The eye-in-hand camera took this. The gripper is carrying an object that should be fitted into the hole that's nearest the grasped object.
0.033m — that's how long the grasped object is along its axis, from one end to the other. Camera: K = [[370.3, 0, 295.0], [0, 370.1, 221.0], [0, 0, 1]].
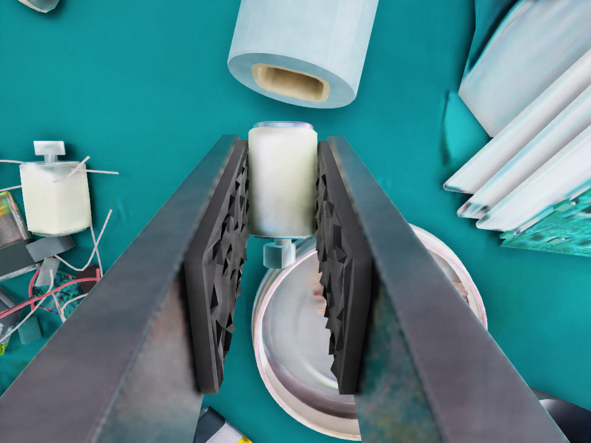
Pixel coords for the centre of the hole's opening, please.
(291, 84)
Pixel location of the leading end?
(283, 125)
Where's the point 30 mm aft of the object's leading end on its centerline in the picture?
(282, 253)
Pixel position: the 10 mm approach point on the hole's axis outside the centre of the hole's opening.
(282, 123)
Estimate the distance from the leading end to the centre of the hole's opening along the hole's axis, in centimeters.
1.21 cm
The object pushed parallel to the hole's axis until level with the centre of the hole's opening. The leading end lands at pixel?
(295, 74)
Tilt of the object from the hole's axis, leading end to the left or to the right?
Left
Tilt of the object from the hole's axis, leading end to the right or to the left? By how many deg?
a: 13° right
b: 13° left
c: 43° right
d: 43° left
b
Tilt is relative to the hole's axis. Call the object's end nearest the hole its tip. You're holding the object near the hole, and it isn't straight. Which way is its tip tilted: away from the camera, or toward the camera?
toward
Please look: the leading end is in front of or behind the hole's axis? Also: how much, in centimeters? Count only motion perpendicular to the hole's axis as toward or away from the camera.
In front, 0.76 cm
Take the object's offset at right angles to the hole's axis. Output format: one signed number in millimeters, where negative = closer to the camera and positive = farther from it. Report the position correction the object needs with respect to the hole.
7.6
